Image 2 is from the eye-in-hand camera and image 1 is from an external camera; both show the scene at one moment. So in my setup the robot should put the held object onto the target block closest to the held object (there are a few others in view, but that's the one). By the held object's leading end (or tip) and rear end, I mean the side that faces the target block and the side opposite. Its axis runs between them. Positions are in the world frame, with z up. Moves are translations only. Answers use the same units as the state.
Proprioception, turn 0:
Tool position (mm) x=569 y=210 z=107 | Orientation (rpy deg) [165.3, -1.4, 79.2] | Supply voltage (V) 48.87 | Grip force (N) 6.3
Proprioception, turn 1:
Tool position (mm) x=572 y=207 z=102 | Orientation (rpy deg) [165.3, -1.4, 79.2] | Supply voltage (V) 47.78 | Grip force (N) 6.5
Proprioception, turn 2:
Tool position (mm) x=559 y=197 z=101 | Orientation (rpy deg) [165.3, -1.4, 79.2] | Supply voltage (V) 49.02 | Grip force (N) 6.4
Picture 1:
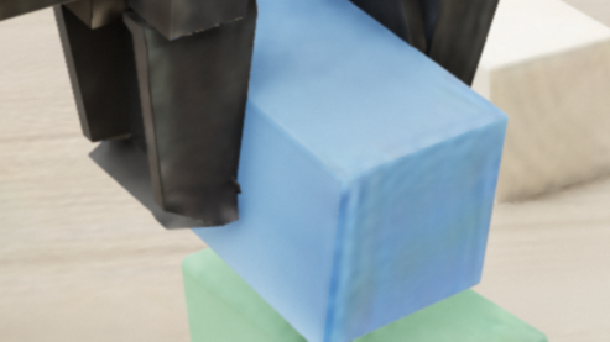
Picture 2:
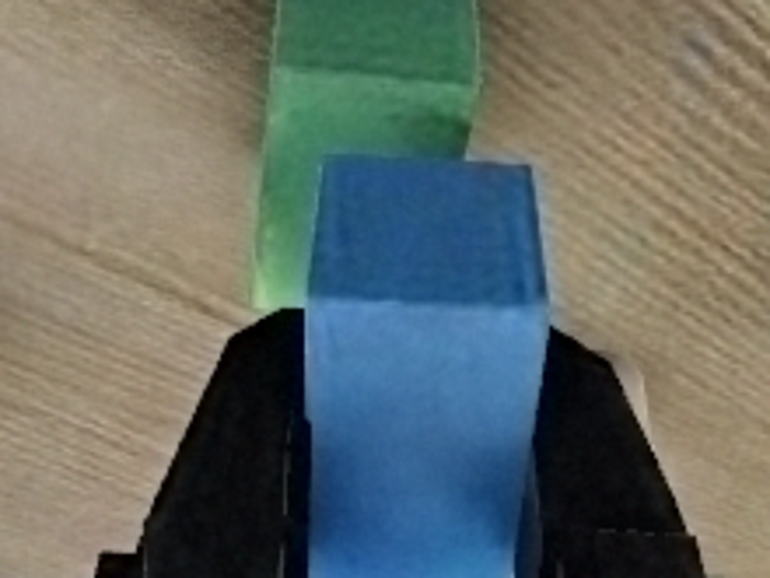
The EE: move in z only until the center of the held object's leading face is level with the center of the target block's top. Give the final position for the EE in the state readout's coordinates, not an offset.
x=559 y=197 z=85
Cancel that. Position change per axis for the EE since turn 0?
x=-10 y=-13 z=-6
